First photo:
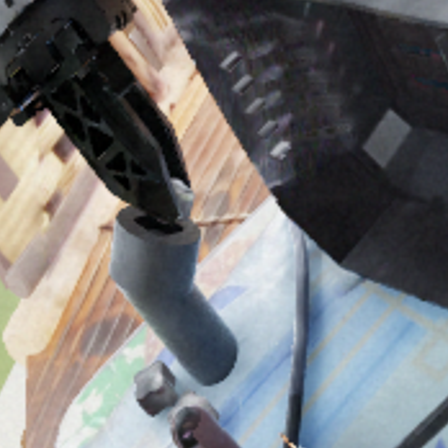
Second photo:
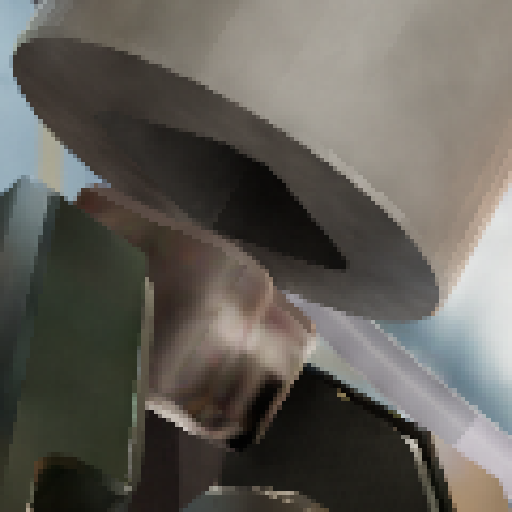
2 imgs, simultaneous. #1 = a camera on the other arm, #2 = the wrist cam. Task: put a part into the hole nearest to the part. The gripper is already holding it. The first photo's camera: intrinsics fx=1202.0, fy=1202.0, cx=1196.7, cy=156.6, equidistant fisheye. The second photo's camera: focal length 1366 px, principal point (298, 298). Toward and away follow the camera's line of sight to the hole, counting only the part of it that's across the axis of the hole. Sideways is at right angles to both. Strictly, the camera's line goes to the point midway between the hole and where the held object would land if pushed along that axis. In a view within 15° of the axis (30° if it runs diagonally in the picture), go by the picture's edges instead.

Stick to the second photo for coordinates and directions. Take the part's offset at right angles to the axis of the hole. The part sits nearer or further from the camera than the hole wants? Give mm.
Further, 2 mm.
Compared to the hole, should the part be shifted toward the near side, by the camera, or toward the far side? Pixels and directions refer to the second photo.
Toward the near side, 2 mm.
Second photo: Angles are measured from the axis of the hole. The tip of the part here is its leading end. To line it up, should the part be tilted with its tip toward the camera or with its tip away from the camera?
Tilt it 4° with its tip away from the camera.
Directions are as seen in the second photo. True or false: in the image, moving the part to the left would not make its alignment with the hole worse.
True
